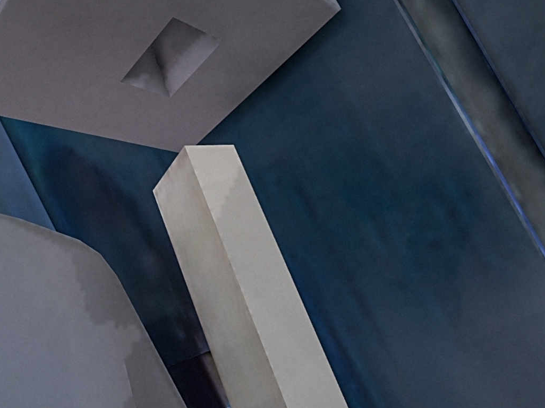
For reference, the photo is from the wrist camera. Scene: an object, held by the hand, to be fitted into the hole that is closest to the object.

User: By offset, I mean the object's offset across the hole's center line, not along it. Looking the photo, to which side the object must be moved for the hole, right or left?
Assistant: Right
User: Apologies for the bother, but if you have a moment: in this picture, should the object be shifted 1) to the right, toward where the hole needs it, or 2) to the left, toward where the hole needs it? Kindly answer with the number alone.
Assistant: 1
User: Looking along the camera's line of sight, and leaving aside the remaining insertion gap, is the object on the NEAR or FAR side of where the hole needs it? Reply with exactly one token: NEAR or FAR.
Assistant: FAR
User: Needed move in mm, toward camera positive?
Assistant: 3 mm
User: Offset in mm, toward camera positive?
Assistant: -3 mm
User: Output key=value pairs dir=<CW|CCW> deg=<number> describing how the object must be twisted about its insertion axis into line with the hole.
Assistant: dir=CW deg=15
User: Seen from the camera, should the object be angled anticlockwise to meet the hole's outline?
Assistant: No
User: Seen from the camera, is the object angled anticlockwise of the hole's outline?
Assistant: Yes
